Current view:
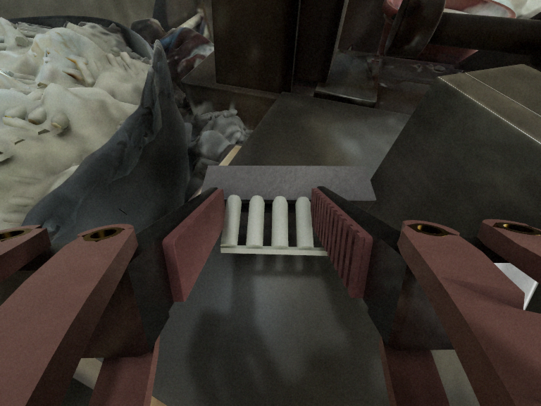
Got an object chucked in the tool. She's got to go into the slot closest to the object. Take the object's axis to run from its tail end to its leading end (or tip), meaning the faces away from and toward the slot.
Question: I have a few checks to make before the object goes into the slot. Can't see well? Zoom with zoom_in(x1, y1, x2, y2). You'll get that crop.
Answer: zoom_in(220, 140, 380, 300)
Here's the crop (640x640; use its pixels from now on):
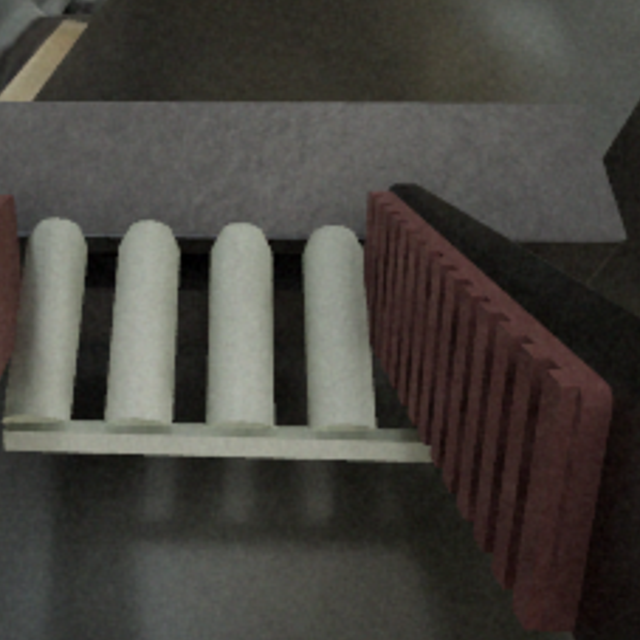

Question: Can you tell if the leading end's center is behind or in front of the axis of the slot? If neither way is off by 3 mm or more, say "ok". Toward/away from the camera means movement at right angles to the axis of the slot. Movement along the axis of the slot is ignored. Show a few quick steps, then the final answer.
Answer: Leading end at (195, 231), slot at (192, 272)
Gap along the axis ≈ 1.6 mm
Pushed straight in, it lands at (196, 222)
Its miss has a component of 49.8 px toward the viewer
Scale that way ≈ 3.51 px/mm
Offset = 49.8 / 3.51 = 14.2 mm
Answer: in front

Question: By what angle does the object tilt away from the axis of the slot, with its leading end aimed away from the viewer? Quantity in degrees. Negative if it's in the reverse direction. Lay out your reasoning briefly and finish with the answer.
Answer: Leading end at (195, 231)
30 mm back along its center line: (188, 443)
If it were straight, that would be at (188, 436)
The difference has a component of 8.7 px away from the viewer
At about 2.59 px/mm, that's 8.7 / 2.59 = 3.4 mm
Its tail end leans asin(3.4 / 30) = 7° that way, so its leading end points toward the viewer
Answer: -7
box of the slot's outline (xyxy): [35, 251, 351, 290]
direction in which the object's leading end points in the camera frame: [0.03, -0.90, 0.43]
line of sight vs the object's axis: 63°
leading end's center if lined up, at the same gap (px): (192, 280)
